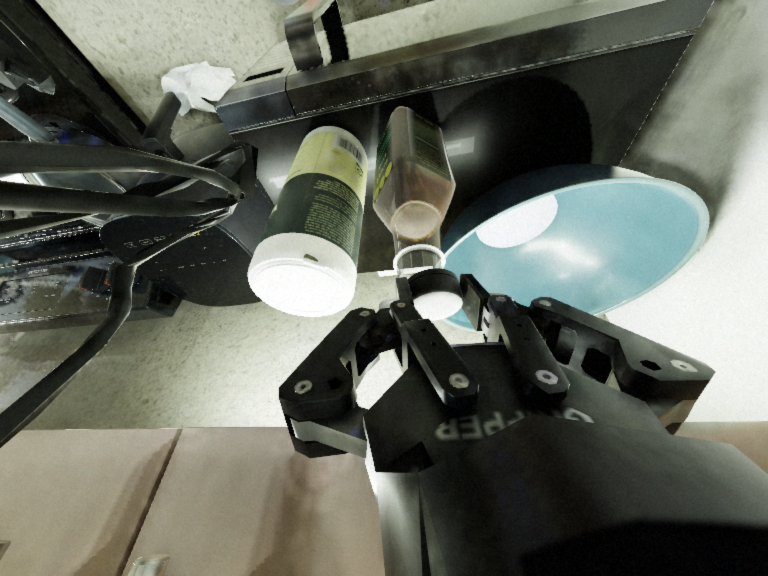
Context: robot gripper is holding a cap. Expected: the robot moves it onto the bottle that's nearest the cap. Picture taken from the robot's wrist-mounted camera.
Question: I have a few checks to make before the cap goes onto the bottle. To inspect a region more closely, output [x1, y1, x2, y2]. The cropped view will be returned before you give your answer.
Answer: [370, 220, 500, 350]
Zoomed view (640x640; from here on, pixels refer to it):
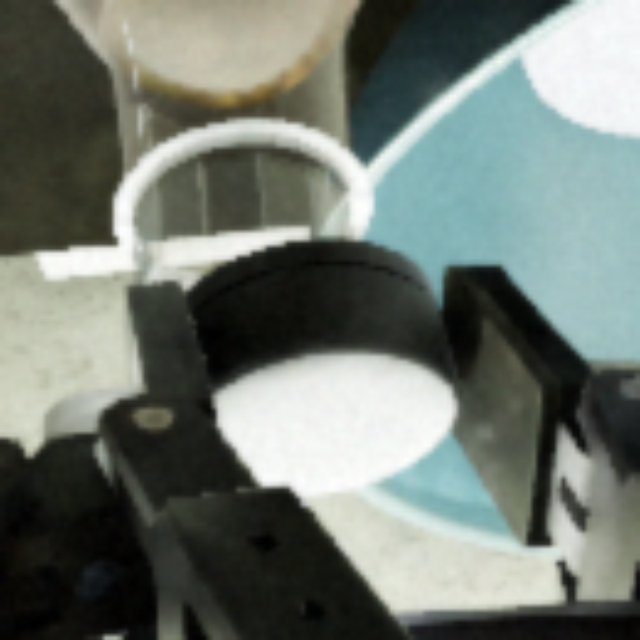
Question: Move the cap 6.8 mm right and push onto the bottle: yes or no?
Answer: No. That move goes the wrong way. Tilt the cap's rear end 4° left, pivoting on its leading end. Move the cap 6.8 mm left. Then push it straight on.
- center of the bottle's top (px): (247, 302)
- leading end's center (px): (297, 324)
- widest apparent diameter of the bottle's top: 227 px
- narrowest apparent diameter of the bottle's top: 134 px
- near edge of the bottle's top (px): (238, 229)
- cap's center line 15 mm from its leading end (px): (315, 411)
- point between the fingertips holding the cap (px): (305, 337)
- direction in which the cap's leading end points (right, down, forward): [-0.05, -0.79, 0.61]
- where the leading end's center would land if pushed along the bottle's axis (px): (294, 296)
